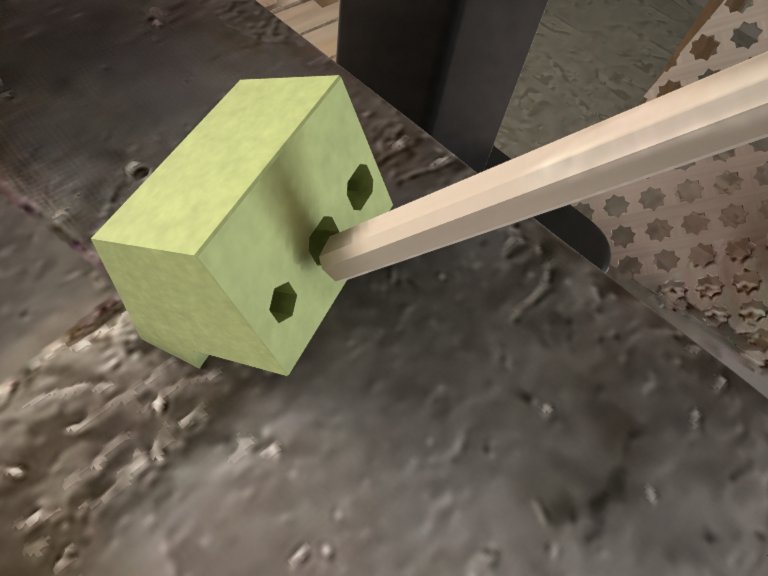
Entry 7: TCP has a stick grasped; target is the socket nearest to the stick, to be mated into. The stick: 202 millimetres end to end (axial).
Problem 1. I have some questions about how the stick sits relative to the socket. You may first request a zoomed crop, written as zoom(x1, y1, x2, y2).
zoom(270, 160, 490, 380)
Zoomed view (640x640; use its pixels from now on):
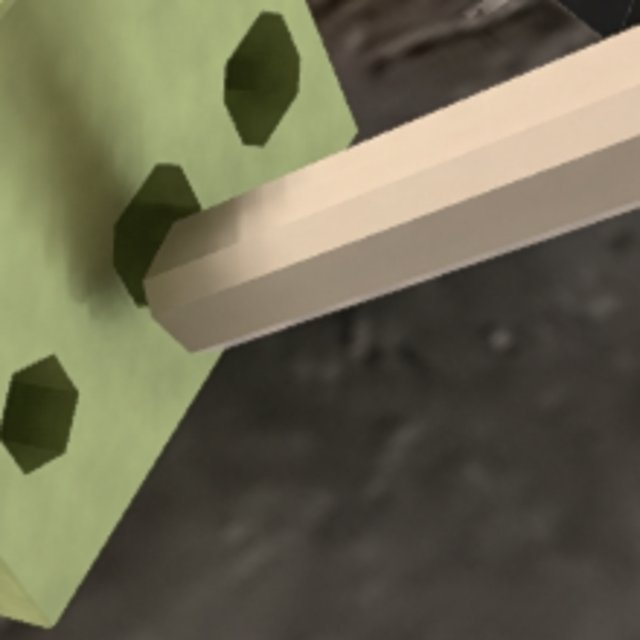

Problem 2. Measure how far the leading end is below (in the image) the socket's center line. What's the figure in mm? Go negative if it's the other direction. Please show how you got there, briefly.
Leading end at [195, 286], socket at [158, 235]
Gap along the axis ≈ 6.5 mm
Pushed straight in, it lands at [129, 277]
Its miss has a component of 45.5 px down in the image
Scale that way ≈ 12.38 px/mm
Offset = 45.5 / 12.38 = 3.7 mm
Final answer: 3.7

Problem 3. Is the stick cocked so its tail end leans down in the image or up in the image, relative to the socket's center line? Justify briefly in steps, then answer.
Leading end at [195, 286]
30 mm back along its center line: [488, 175]
If it were straight, that would be at [544, 336]
The difference has a component of 150.4 px up in the image
At about 14.67 px/mm, that's 150.4 / 14.67 = 10.3 mm
Its tail end leans asin(10.3 / 30) = 20° that way, so its leading end points down in the image
Final answer: up

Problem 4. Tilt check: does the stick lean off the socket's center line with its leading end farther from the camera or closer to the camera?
farther

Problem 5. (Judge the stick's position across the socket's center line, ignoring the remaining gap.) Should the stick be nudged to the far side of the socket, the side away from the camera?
Yes

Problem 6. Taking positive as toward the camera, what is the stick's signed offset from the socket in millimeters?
+3.2 mm
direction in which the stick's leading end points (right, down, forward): [-0.71, 0.22, 0.67]
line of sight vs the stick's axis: 44°
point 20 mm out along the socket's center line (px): [369, 261]
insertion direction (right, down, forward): [-0.85, -0.14, 0.51]
